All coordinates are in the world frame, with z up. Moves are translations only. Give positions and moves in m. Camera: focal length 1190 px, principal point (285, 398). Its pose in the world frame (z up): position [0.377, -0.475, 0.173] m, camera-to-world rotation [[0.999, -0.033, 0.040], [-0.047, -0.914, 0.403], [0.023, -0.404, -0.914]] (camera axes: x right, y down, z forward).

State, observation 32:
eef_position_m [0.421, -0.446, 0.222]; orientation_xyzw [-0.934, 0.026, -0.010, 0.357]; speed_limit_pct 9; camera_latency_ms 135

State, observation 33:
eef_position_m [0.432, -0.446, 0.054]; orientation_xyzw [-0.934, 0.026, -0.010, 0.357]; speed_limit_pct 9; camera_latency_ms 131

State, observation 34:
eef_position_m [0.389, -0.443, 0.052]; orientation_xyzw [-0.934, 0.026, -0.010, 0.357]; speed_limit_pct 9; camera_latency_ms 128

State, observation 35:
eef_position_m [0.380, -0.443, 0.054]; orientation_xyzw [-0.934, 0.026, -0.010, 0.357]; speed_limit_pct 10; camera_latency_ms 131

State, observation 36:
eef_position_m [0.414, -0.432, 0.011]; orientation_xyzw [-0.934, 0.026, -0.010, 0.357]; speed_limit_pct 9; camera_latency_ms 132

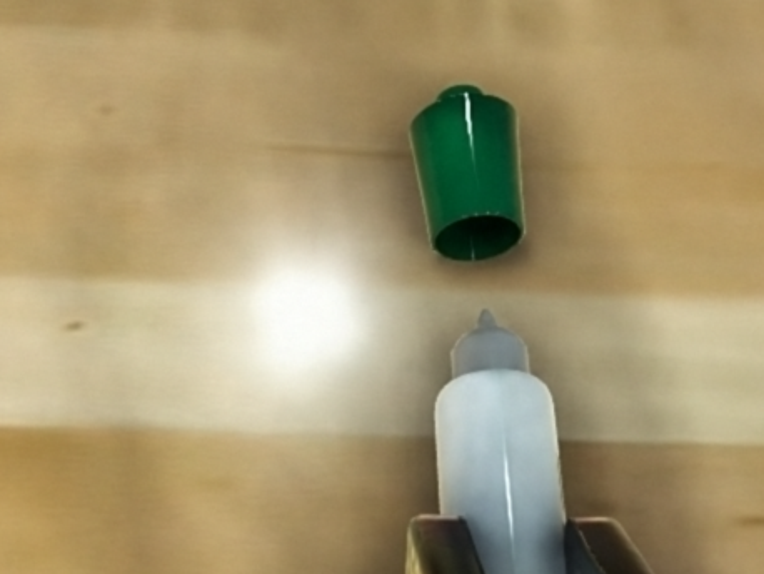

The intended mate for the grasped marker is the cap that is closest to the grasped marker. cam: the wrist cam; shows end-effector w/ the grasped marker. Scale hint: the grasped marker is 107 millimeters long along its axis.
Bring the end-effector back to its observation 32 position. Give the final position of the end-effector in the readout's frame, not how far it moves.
[0.421, -0.446, 0.222]

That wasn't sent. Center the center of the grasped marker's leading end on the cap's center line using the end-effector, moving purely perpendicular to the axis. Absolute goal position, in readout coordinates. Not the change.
[0.414, -0.432, 0.013]

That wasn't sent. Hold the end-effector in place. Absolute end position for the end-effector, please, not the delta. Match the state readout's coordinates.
[0.414, -0.432, 0.011]
